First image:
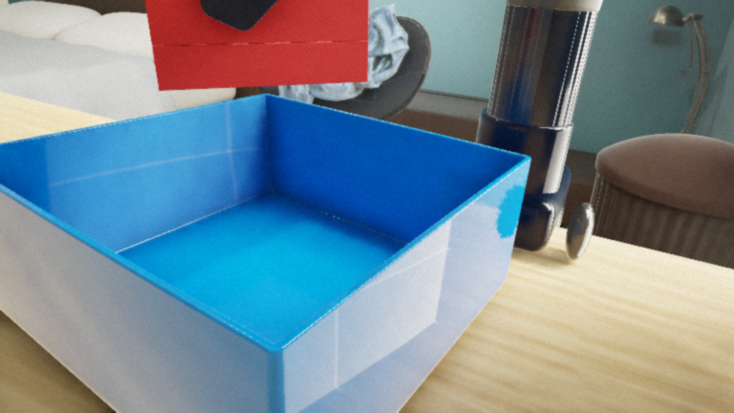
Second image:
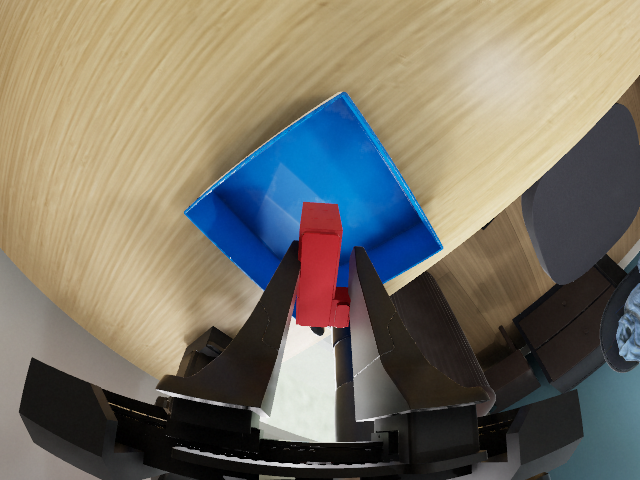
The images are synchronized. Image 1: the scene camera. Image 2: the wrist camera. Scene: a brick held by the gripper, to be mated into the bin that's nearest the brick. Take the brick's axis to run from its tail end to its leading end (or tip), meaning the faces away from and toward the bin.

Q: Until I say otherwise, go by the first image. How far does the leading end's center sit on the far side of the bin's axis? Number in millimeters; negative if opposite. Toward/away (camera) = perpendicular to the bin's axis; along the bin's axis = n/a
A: -0.6

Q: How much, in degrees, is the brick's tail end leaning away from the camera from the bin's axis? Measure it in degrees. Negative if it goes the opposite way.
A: 0

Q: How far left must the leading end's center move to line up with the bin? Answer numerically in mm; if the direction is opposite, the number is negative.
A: -0.3

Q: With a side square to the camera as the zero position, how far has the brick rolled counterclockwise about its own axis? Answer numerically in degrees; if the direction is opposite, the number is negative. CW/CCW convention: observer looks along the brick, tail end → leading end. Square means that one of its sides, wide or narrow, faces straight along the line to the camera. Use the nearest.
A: 4

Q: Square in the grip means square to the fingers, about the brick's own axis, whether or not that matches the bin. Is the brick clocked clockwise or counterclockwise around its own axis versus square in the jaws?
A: Counterclockwise

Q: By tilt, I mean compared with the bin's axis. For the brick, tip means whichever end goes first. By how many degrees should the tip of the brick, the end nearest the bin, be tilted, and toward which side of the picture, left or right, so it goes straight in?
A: 3° to the left

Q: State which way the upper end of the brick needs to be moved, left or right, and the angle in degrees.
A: Right, 3 degrees
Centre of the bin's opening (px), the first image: (267, 155)
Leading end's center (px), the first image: (265, 79)
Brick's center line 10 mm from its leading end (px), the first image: (262, 37)
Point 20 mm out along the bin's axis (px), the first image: (266, 78)
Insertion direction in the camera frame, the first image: [-0.07, 0.91, 0.40]
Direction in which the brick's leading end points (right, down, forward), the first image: [-0.01, 0.91, 0.42]
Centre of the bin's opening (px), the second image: (317, 230)
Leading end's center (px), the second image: (316, 248)
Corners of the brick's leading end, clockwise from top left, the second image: (303, 201), (337, 203), (328, 289), (298, 287)
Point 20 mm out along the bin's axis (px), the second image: (317, 249)
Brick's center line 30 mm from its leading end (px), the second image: (316, 284)
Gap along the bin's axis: 19.7 mm
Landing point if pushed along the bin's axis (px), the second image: (317, 229)
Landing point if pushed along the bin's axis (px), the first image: (266, 156)

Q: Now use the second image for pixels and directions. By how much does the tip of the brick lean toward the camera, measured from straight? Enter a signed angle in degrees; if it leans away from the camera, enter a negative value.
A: -3°

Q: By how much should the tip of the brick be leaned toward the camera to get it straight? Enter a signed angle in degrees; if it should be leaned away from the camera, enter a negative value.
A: 3°
